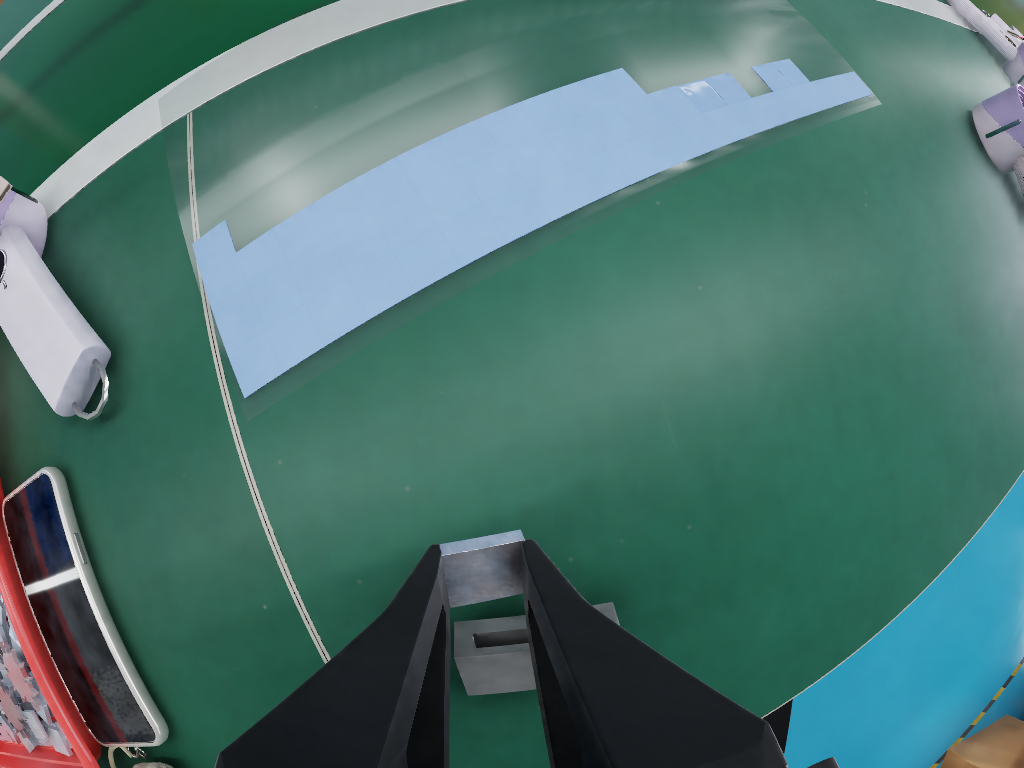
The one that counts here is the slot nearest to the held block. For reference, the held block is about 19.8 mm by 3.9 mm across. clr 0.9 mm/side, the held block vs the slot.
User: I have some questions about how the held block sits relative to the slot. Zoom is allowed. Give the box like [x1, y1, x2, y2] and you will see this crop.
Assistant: [340, 500, 590, 750]
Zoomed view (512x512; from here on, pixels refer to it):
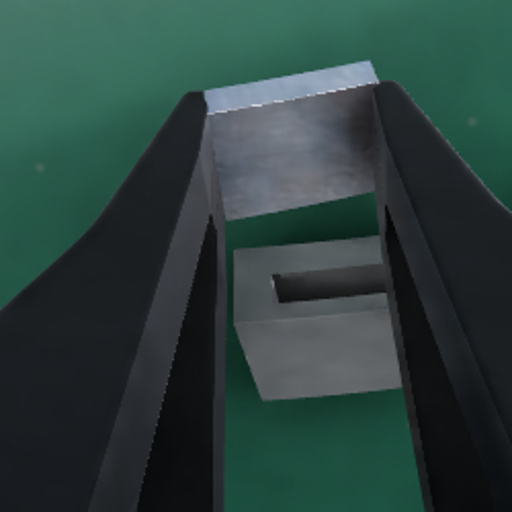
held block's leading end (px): [300, 195]
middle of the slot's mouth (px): [341, 282]
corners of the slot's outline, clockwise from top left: [271, 274], [408, 259], [413, 289], [272, 303]
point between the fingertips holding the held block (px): [294, 123]
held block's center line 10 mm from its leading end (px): [295, 144]
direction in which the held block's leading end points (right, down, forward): [0.02, 0.91, 0.42]
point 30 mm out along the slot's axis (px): [321, 166]
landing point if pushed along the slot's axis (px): [325, 315]
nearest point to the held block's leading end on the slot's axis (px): [320, 158]
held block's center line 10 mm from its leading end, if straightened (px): [290, 146]

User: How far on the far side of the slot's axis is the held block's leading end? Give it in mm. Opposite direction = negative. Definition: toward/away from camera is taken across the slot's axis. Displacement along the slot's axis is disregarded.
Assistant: -5.6

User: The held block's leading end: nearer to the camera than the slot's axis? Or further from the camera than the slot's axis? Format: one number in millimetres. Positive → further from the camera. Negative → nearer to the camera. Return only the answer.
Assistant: -5.6

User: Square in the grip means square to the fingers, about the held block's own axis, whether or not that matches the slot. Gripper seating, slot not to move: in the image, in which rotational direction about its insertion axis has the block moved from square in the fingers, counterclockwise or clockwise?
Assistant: Counterclockwise

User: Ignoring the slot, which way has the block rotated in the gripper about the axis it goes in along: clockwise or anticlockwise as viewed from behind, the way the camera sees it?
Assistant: anticlockwise

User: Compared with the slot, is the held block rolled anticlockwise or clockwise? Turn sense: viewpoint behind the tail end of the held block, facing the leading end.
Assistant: anticlockwise

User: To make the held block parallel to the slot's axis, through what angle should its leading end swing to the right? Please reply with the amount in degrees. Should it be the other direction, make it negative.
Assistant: 4

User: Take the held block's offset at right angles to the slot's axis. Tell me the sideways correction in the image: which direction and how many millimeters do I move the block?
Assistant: Right, 3.4 mm
